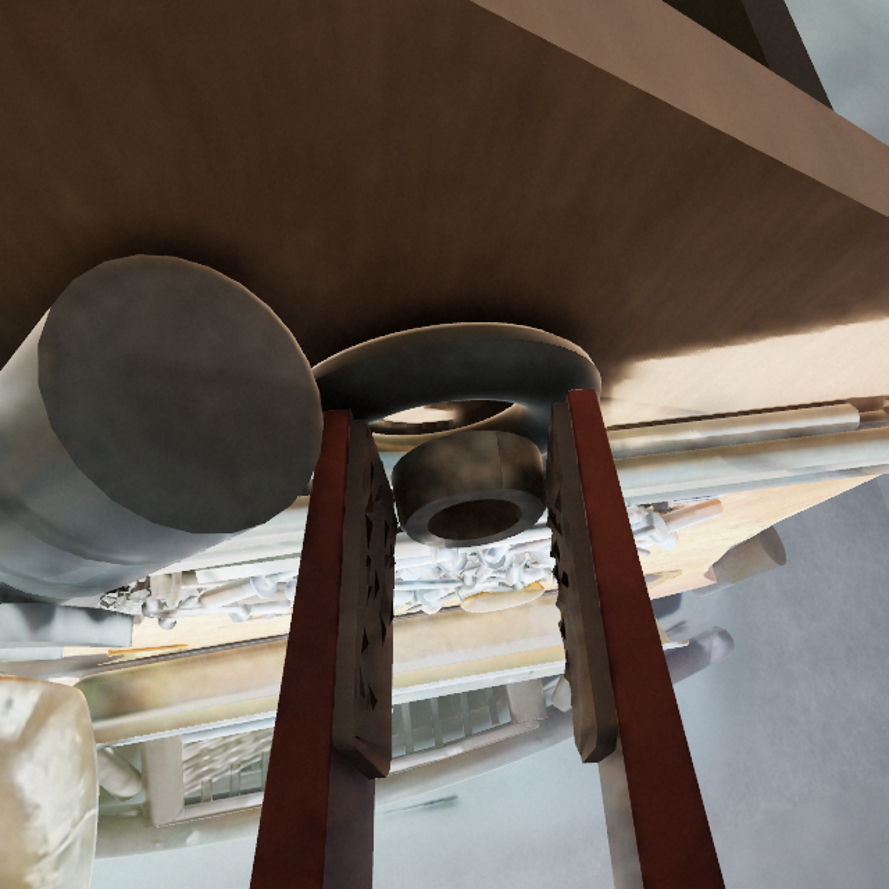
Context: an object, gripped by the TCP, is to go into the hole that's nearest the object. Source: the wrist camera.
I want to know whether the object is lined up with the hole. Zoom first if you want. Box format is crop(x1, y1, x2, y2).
crop(170, 230, 670, 730)
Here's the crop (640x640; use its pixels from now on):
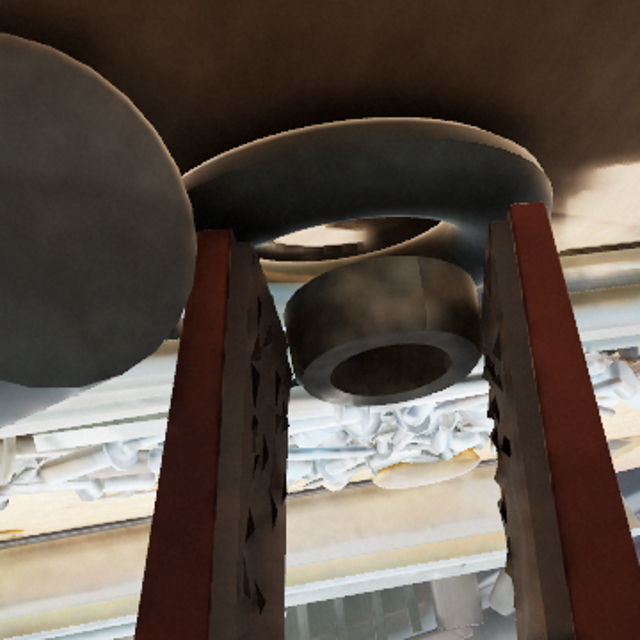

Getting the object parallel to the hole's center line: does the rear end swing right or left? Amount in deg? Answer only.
1° right

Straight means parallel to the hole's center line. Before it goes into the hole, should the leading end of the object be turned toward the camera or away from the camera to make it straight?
toward

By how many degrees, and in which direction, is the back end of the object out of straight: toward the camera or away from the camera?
11°, toward the camera

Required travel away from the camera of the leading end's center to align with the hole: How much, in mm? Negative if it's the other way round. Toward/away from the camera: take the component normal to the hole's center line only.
2.3

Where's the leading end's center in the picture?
(380, 307)

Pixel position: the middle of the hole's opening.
(349, 277)

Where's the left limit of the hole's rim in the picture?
(216, 300)

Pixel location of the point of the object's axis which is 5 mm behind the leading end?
(386, 345)

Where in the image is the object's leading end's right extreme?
(476, 291)

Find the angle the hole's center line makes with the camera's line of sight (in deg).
71

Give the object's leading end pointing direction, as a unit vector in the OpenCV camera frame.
[-0.13, -0.86, 0.50]

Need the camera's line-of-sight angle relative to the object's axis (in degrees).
62

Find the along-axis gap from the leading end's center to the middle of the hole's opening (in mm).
5.1

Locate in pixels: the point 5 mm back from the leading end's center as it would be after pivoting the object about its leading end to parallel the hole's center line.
(387, 347)

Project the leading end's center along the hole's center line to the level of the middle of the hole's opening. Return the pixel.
(372, 267)

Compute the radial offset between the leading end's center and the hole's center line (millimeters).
3.8
